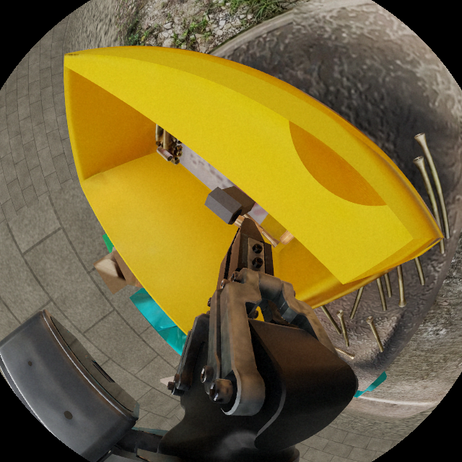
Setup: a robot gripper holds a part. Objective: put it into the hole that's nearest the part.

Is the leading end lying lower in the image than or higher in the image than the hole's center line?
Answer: Lower
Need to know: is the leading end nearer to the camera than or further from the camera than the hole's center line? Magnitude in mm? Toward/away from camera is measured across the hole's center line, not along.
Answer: Hard to tell from this view: somewhere between 5 mm nearer and 7 mm further. I'd look again from closer, or from another side.
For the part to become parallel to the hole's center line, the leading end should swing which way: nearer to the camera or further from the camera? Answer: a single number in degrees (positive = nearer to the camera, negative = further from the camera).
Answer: -12
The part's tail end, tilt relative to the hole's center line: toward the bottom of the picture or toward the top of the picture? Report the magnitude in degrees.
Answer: Up, 8°
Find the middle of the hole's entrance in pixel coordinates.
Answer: (236, 215)
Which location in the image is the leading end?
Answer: (236, 219)
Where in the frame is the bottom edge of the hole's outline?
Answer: (231, 221)
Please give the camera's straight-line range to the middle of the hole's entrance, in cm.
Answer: 14.4 cm
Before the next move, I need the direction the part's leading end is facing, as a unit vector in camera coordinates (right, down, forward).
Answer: [-0.85, -0.53, 0.05]
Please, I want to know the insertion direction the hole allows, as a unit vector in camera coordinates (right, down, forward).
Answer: [-0.74, -0.63, 0.25]
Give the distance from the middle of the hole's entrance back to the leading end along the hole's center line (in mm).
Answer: 3 mm
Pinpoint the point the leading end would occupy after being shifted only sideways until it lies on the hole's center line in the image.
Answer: (239, 217)
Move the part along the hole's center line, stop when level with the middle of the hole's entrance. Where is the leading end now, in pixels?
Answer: (233, 217)
